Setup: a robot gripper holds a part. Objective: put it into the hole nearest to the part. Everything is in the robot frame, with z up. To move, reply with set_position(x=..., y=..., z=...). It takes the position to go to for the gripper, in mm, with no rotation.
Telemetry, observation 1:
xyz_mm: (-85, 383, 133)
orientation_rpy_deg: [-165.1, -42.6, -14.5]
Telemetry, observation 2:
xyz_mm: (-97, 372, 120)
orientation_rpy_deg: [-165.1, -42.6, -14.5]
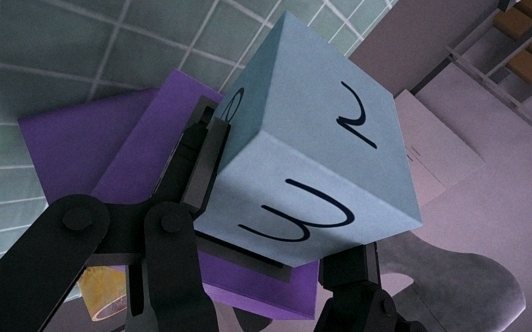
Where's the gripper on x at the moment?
-97 mm

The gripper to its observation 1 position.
set_position(x=-85, y=383, z=133)

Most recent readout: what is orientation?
[-165.1, -42.6, -14.5]
